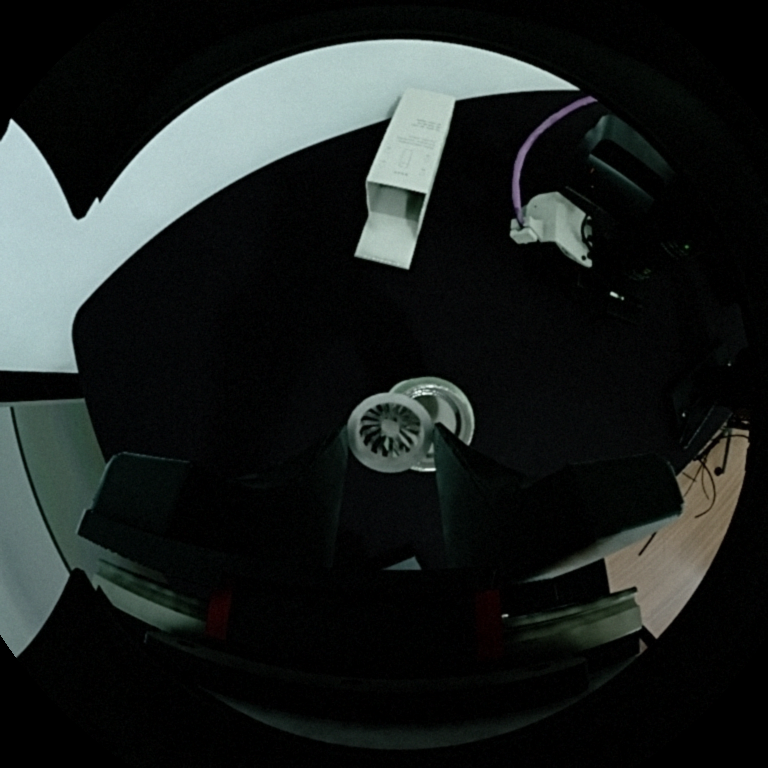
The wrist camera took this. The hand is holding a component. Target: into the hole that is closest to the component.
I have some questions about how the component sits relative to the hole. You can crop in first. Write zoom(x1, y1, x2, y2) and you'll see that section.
zoom(200, 280, 480, 560)
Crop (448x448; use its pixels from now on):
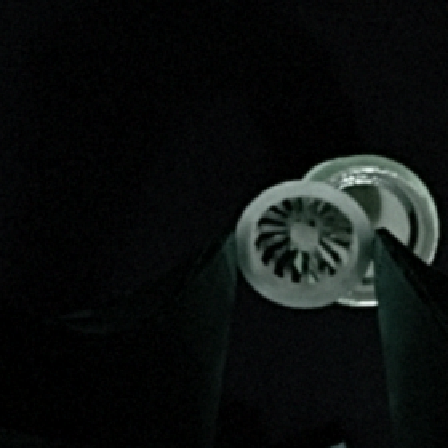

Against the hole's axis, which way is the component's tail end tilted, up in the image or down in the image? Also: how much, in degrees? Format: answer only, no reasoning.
16° down

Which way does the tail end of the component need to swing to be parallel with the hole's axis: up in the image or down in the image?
up

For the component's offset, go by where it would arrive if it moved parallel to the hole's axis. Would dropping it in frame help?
Yes
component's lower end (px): (305, 227)
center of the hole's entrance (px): (369, 237)
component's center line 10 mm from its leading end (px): (304, 239)
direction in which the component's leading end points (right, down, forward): [0.05, -0.27, 0.96]

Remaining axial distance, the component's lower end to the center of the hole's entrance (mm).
Can't tell exactly when looking along the axis: probably 9 to 28 mm. A side view would settle it.
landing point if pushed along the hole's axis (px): (305, 222)
